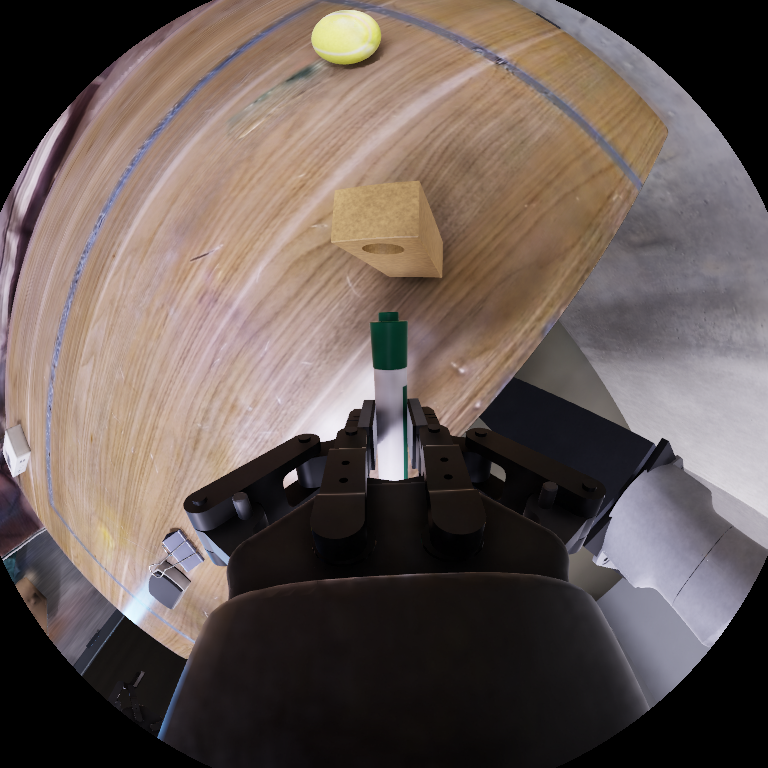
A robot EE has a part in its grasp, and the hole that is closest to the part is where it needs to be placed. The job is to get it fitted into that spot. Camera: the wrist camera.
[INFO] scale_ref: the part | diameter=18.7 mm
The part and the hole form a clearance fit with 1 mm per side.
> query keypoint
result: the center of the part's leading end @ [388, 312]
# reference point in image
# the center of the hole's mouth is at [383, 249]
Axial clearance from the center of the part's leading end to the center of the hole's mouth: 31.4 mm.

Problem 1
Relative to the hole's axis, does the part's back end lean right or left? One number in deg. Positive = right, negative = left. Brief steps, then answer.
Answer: Leading end at [388, 312]
50 mm back along its center line: [391, 410]
If it were straight, that would be at [384, 411]
The difference has a component of 7.1 px right
At about 1.94 px/mm, that's 7.1 / 1.94 = 3.7 mm
Its back end leans asin(3.7 / 50) = 4° that way, so its leading end points left
Answer: 4
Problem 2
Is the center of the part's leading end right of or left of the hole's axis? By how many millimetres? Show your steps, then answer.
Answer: Leading end at [388, 312], hole at [383, 249]
Gap along the axis ≈ 31.4 mm
Pushed straight in, it lands at [390, 249]
Its miss has a component of 7.5 px right
Scale that way ≈ 2.05 px/mm
Offset = 7.5 / 2.05 = 3.7 mm
Answer: right, 3.7 mm
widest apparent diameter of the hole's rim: 43 px
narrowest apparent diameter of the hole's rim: 11 px
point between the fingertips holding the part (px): [391, 420]
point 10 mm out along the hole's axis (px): [382, 268]
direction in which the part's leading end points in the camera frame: [-0.04, -0.97, -0.25]
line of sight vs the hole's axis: 75°
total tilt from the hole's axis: 5°
